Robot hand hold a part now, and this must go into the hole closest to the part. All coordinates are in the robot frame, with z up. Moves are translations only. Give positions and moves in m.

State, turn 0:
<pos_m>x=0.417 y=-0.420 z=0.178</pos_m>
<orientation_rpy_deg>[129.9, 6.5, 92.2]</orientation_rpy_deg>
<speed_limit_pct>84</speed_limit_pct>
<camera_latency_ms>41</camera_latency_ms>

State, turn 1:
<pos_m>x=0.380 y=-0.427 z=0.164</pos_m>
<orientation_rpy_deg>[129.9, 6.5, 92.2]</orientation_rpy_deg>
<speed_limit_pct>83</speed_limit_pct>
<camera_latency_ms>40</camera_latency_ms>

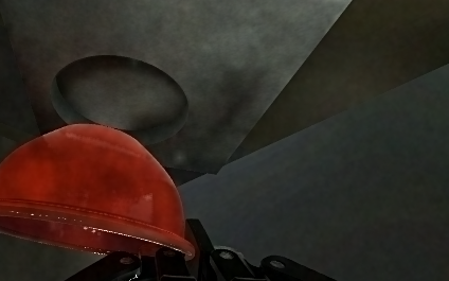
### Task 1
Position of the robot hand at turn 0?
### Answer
x=0.417 y=-0.420 z=0.178

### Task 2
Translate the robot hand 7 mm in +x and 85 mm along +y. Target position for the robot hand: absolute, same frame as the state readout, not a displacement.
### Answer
x=0.387 y=-0.342 z=0.164
